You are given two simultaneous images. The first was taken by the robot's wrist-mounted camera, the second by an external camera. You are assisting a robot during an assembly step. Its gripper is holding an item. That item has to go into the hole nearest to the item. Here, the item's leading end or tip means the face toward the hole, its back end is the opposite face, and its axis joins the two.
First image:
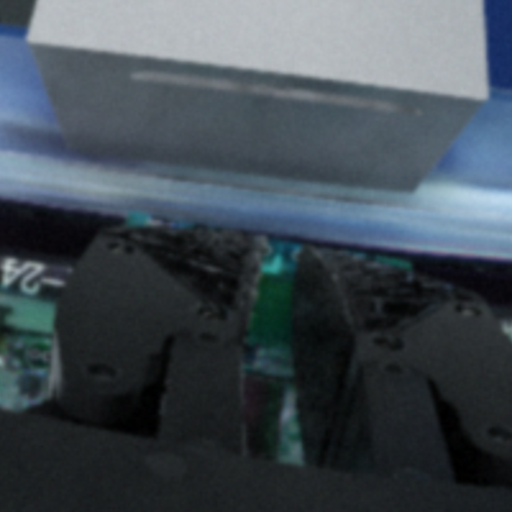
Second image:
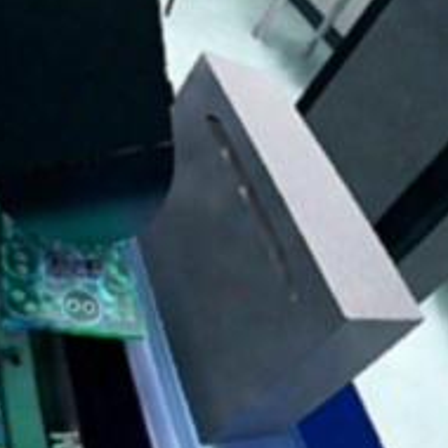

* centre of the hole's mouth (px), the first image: (278, 91)
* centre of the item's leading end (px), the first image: (270, 237)
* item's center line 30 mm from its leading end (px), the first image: (247, 366)
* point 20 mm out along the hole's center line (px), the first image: (270, 174)
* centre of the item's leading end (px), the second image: (124, 221)
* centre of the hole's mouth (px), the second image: (248, 191)
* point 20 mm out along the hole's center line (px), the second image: (183, 179)
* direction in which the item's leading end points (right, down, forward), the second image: [0.83, 0.17, 0.53]
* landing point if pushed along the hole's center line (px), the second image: (223, 235)
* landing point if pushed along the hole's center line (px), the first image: (282, 119)
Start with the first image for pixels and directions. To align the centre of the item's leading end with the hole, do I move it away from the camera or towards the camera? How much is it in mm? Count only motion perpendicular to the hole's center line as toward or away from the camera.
towards, 14.7 mm
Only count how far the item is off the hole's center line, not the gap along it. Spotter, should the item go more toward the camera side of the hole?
Yes
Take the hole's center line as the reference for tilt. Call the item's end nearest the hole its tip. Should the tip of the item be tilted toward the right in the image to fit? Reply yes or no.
no
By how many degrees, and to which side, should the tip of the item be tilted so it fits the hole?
4° to the left
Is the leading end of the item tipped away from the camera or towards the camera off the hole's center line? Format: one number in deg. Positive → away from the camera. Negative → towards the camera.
1
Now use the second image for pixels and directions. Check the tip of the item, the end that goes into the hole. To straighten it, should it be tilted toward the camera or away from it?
Away from it
